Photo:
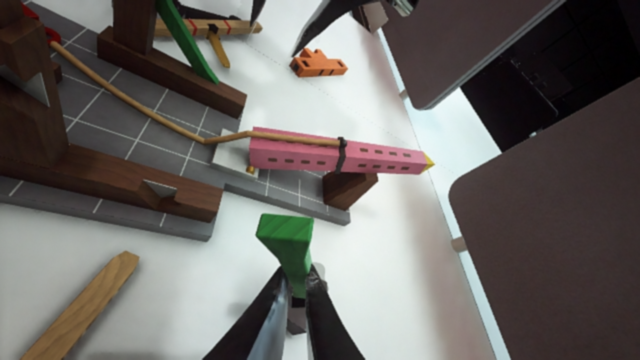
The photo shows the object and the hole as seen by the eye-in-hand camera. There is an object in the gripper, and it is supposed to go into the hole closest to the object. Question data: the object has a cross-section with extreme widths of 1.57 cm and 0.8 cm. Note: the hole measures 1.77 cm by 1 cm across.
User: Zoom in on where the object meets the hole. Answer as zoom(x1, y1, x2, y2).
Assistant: zoom(250, 220, 350, 320)
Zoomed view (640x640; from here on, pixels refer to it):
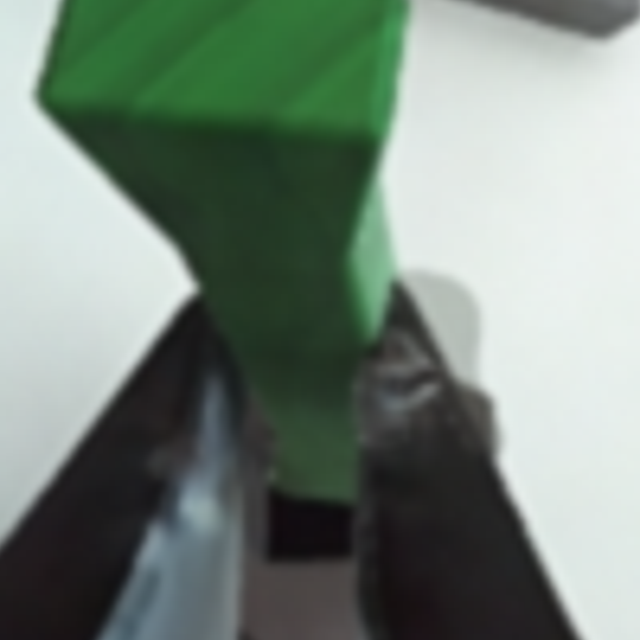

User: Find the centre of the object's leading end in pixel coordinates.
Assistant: (365, 456)

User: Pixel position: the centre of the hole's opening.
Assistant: (346, 497)

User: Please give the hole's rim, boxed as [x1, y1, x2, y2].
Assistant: [245, 433, 446, 563]

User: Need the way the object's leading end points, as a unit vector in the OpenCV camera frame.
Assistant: [0.03, 0.58, 0.81]

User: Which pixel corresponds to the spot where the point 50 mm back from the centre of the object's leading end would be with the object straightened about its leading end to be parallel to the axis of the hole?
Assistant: (308, 307)

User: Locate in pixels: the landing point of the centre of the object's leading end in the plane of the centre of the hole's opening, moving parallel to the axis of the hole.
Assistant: (369, 466)

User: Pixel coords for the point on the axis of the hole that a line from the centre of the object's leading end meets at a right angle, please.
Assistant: (341, 487)

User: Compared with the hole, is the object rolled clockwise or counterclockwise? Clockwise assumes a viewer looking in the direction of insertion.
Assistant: clockwise

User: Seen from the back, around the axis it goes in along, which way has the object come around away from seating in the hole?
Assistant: Clockwise

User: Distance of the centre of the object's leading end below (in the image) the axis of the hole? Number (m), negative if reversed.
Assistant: -0.0025

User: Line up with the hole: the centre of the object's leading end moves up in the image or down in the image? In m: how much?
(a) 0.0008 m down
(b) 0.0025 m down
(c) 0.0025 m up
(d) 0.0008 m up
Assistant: b

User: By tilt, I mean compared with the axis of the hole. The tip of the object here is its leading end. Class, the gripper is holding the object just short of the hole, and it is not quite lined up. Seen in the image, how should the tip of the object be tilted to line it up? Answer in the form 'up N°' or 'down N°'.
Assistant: up 2°

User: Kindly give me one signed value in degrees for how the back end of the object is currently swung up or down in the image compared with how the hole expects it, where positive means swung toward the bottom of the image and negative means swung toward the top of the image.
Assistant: -2°

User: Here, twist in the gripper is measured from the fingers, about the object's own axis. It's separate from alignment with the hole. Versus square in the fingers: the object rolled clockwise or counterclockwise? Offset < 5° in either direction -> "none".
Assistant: clockwise
